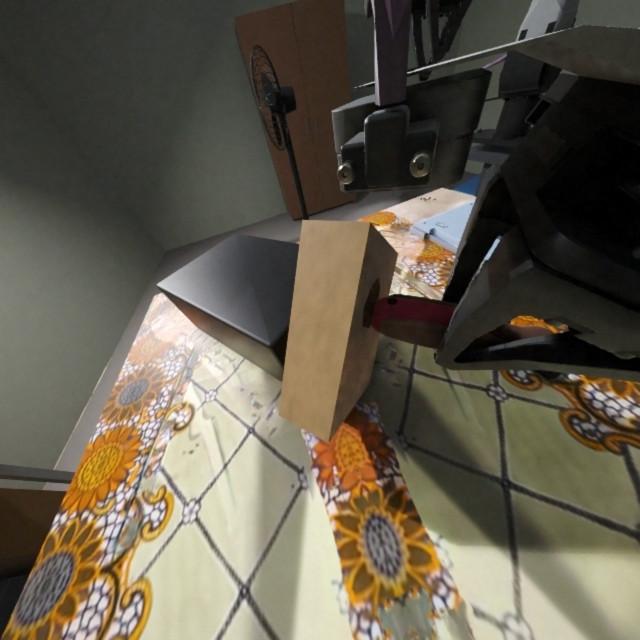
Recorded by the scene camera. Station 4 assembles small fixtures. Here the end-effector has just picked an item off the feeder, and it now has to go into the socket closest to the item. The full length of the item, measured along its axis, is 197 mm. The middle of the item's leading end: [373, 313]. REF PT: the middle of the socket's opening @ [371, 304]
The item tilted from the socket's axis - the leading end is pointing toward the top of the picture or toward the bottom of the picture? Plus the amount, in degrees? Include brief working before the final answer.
Leading end at [373, 313]
50 mm back along its center line: [460, 330]
If it were straight, that would be at [461, 333]
The difference has a component of 2.5 px toward the top of the picture
At about 1.79 px/mm, that's 2.5 / 1.79 = 1.4 mm
Its back end leans asin(1.4 / 50) = 2° that way, so its leading end points toward the bottom of the picture
Answer: 2° down

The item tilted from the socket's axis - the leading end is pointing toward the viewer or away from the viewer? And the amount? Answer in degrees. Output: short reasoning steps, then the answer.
If it were straight, the item would be seen about 78° from end-on
It's seen about 83° from end-on
Its back end leans 83 - 78 = 5° away from the viewer, so its leading end points toward the viewer
Answer: 5° toward

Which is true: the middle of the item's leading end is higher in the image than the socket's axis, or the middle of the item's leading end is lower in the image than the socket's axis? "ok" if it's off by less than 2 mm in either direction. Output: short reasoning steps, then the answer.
Leading end at [373, 313], socket at [371, 304]
Gap along the axis ≈ 2.0 mm
Pushed straight in, it lands at [370, 312]
Its miss has a component of 7.8 px toward the bottom of the picture
Scale that way ≈ 1.52 px/mm
Offset = 7.8 / 1.52 = 5.1 mm
Answer: lower
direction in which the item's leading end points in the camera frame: [-0.92, -0.20, 0.35]
